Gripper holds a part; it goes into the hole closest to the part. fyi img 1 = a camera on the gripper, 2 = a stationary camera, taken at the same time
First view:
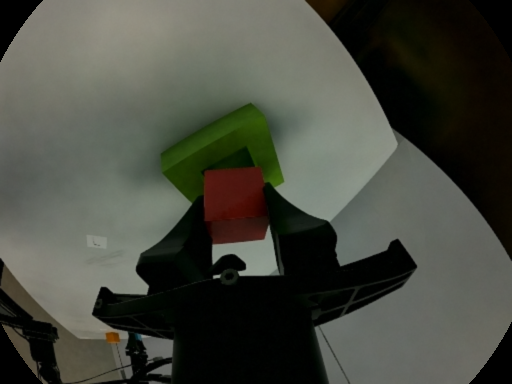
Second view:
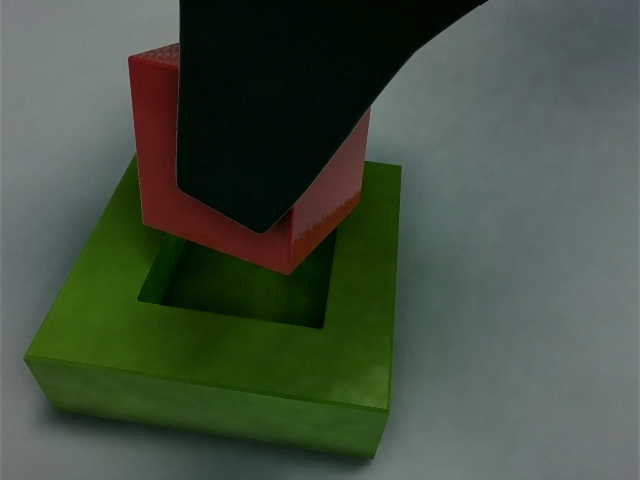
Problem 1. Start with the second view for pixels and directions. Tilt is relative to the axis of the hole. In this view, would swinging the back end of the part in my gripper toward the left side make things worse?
No
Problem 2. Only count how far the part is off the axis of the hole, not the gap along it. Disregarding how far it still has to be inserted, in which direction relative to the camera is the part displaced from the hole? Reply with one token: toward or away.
away
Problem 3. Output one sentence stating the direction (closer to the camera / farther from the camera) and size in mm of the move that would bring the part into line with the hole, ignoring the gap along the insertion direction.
Move it 2.3 mm closer to the camera.
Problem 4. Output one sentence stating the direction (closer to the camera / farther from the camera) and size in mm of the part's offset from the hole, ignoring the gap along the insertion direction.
The part is 2.3 mm farther from the camera.
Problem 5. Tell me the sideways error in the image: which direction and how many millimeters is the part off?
Right, 2.6 mm
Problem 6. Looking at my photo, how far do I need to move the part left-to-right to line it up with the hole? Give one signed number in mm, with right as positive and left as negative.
-2.6 mm
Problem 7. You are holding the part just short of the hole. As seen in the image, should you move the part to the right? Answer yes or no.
No
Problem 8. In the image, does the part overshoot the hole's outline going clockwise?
Yes.
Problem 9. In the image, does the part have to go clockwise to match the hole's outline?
No.
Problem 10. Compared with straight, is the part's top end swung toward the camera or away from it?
The top end is swung away from the camera.
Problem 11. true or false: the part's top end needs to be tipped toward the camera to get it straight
true
